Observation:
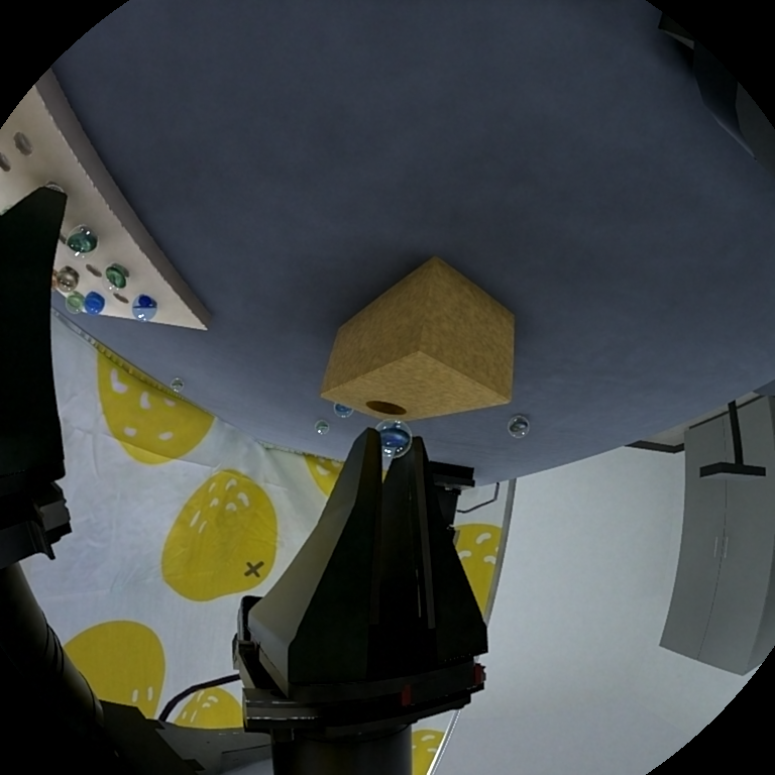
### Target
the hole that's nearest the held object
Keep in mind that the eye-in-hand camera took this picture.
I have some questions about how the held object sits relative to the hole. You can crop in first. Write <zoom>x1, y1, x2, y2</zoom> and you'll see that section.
<zoom>350, 360, 470, 480</zoom>
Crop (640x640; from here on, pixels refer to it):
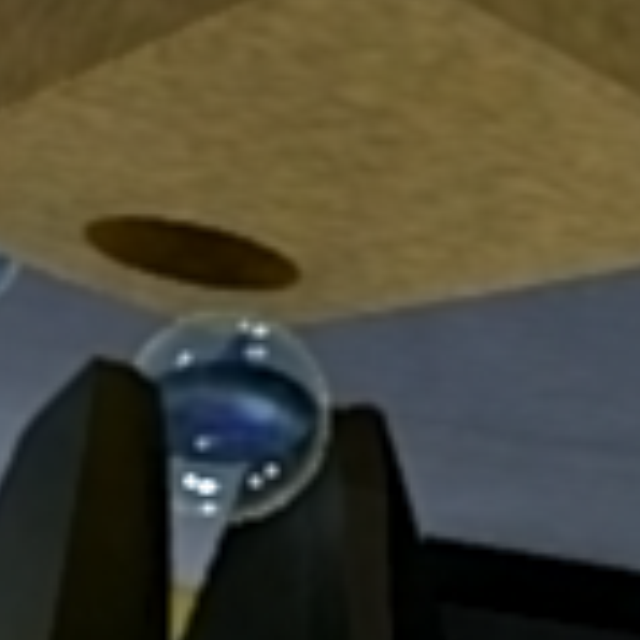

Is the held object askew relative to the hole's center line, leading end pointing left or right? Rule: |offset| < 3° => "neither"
Left

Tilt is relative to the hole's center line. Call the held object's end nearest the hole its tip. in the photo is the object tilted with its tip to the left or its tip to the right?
left

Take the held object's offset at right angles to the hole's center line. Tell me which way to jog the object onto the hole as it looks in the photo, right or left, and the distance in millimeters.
Left, 3 millimeters

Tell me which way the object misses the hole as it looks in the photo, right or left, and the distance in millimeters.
Right, 3 millimeters

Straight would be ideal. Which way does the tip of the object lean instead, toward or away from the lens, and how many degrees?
Away from the lens, 24°

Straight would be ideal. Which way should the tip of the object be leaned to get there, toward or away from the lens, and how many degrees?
Toward the lens, 24°
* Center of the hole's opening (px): (191, 255)
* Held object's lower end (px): (223, 332)
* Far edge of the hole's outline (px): (187, 284)
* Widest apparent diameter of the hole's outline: 224 px
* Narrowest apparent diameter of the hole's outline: 62 px
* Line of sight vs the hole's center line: 74°
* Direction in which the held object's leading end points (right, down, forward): [0.00, -0.73, 0.68]
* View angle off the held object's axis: 53°
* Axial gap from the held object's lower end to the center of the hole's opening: 4 mm
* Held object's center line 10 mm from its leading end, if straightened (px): (195, 470)
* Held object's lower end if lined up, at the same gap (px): (179, 314)
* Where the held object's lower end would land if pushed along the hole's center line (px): (235, 274)
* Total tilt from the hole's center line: 25°
